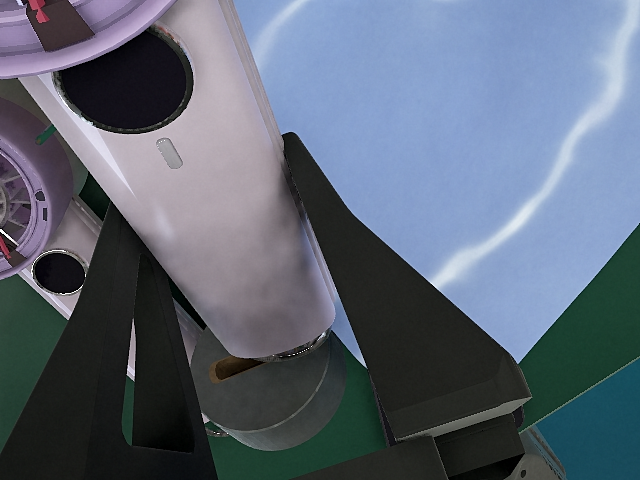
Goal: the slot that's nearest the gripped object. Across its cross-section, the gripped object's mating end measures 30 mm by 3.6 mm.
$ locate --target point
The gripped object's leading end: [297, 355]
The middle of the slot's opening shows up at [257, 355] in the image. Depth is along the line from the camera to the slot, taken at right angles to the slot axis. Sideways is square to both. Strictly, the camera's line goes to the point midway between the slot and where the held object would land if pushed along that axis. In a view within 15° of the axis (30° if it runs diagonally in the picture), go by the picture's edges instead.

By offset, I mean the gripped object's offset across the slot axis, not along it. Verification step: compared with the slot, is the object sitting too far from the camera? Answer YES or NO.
NO

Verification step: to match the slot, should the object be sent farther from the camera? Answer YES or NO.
YES

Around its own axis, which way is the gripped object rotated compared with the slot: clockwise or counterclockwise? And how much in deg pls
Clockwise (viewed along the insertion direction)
Clockwise, 1°

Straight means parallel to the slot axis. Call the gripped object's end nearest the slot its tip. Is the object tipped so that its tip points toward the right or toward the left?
Its tip points toward the left.

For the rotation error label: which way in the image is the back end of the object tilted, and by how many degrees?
Right, 5°

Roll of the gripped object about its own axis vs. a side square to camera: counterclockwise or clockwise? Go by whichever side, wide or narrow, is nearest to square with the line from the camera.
Clockwise
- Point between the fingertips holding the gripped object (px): [209, 176]
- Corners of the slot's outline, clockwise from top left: [214, 363], [297, 330], [302, 348], [217, 381]
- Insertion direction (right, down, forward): [0.29, 0.55, 0.78]
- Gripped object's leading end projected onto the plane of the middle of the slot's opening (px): [305, 365]
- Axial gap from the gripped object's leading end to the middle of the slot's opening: 9.2 mm
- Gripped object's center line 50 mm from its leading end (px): [252, 276]
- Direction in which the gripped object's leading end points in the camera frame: [0.21, 0.59, 0.78]
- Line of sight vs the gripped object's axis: 29°

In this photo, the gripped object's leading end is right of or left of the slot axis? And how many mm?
Right, 10.7 mm

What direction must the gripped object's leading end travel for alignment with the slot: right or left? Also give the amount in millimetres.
Left, 10.7 mm
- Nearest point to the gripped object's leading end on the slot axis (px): [247, 345]
